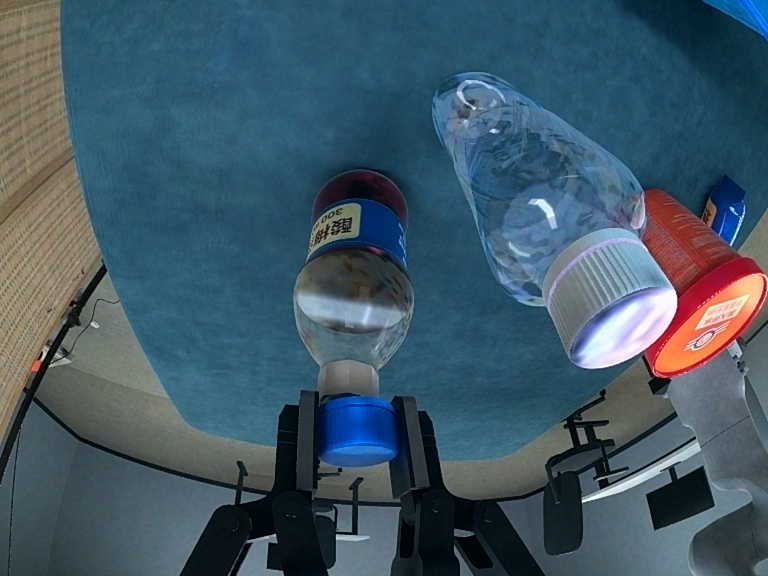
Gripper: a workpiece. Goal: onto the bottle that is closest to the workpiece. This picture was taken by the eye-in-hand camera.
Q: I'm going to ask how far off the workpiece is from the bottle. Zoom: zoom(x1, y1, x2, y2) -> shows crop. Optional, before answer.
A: zoom(270, 330, 410, 470)
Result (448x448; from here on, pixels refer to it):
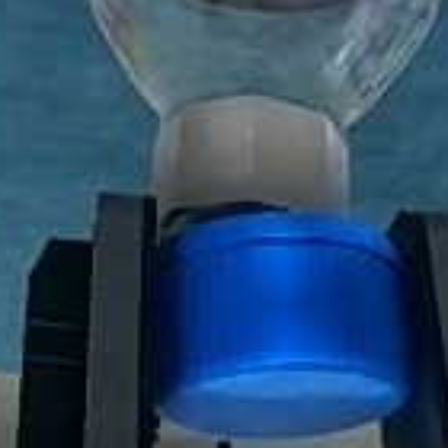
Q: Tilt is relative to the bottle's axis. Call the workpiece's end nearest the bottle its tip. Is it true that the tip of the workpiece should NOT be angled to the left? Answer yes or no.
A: yes
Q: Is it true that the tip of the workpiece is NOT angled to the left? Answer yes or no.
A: no
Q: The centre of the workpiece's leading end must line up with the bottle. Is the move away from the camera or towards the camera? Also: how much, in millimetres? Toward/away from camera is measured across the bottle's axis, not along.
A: away, 2.5 mm
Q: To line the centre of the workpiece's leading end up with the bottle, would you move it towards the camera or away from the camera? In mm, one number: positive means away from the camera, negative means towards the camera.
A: +2.5
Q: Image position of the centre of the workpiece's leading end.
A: (271, 269)
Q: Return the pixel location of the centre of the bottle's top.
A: (246, 246)
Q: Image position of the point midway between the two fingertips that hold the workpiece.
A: (271, 282)
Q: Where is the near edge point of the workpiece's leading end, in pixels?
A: (275, 210)
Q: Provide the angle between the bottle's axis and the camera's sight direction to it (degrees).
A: 64.8°
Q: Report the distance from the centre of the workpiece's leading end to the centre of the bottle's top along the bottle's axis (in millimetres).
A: 4.1 mm
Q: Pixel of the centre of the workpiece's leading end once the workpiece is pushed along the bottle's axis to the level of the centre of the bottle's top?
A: (272, 239)
